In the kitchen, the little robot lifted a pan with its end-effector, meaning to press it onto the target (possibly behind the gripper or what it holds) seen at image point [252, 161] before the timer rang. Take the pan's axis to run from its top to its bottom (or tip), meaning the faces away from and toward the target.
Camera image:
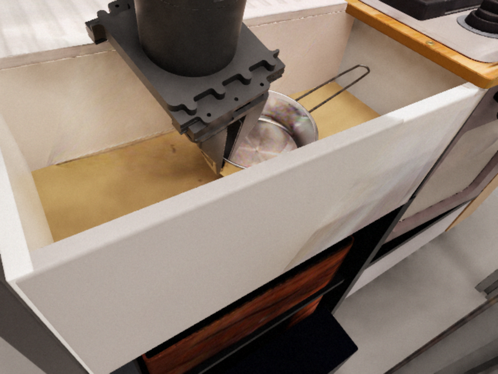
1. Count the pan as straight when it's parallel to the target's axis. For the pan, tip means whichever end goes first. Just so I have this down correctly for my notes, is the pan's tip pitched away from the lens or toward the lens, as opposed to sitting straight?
Away
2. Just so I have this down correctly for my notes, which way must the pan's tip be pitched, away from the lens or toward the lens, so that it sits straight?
Toward
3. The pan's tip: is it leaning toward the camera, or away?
away
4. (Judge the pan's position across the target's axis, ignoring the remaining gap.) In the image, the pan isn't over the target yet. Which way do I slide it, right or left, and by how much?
Left, 1.6 mm
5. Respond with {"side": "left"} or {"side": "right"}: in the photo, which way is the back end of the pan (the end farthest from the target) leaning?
{"side": "right"}
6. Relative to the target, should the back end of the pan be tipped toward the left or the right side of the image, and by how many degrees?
Toward the left side, 2 degrees
